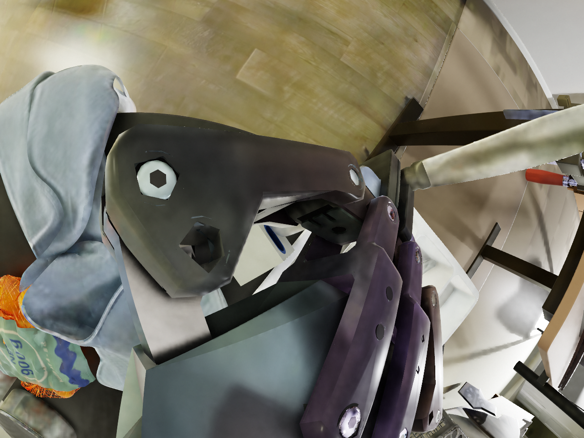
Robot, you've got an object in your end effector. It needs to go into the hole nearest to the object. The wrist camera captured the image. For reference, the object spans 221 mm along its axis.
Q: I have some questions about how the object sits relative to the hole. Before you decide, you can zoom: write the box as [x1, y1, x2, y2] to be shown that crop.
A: [220, 160, 320, 260]
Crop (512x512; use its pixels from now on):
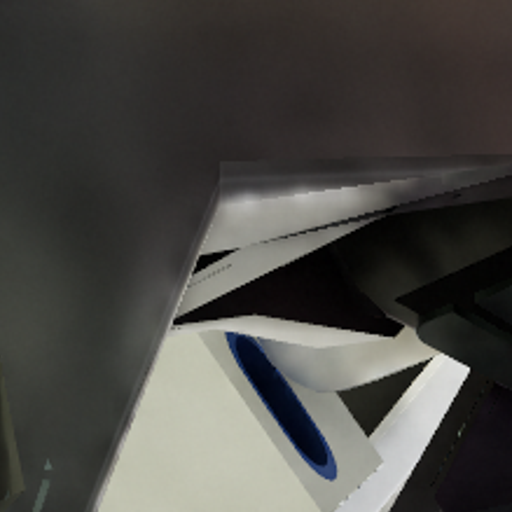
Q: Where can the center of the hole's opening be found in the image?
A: x=281, y=401
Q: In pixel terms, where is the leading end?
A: x=261, y=336
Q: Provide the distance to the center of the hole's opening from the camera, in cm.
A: 18.8 cm
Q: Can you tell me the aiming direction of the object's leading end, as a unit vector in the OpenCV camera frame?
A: [-0.62, 0.20, 0.76]
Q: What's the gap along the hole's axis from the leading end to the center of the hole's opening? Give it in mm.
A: 2.5 mm
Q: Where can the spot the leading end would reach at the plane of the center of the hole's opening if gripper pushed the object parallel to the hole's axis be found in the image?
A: x=250, y=344
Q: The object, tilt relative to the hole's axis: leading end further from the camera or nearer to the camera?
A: further
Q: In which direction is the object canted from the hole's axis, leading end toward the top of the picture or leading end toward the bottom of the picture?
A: up
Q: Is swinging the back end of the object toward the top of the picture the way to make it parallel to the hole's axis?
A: yes
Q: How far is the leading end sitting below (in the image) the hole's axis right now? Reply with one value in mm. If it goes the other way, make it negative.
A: -9.2
